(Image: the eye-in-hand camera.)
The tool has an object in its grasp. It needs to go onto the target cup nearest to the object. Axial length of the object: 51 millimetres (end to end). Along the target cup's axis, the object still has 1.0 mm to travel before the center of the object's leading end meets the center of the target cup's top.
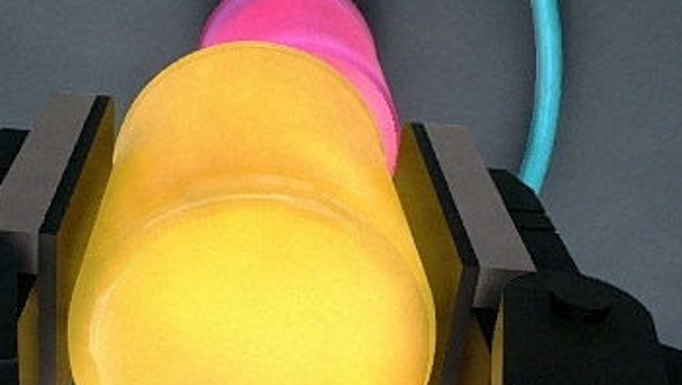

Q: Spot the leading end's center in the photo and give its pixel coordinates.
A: (250, 175)
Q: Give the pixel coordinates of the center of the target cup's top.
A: (299, 148)
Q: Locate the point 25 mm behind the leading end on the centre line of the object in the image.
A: (251, 244)
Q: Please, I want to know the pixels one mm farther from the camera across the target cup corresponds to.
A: 7.0
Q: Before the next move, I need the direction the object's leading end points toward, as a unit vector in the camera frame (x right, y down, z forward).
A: [-0.04, -0.33, 0.94]
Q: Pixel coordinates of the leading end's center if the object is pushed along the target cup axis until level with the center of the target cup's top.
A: (250, 172)
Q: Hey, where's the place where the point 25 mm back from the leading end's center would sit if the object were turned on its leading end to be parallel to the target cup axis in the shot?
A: (250, 243)
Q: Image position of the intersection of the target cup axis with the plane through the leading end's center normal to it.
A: (299, 150)
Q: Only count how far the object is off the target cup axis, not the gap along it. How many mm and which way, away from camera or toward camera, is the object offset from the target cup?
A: 3.0 mm away from the camera.
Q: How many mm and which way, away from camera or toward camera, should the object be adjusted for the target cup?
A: 3.0 mm toward the camera.
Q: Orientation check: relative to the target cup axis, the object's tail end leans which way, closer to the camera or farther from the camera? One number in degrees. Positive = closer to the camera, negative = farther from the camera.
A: 0
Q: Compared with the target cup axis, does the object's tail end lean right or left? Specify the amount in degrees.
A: 0°
